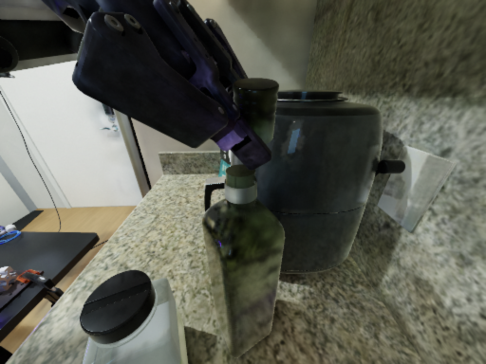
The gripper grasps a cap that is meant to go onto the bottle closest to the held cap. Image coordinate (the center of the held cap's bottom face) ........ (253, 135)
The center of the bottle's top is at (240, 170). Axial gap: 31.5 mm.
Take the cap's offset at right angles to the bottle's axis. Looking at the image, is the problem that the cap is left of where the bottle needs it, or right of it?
It's right of it.

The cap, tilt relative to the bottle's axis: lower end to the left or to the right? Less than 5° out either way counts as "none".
none

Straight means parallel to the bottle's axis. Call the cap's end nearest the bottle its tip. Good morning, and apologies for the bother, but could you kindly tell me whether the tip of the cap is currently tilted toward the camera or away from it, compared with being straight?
Away

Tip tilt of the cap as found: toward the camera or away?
As found, the tip is tilted 14° away from the camera.
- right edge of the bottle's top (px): (255, 170)
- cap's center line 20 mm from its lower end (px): (254, 110)
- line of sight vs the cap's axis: 62°
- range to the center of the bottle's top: 15.7 cm
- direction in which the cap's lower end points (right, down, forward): [0.01, 0.74, 0.67]
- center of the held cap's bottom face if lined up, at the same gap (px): (240, 135)
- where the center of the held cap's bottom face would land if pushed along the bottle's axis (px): (253, 171)
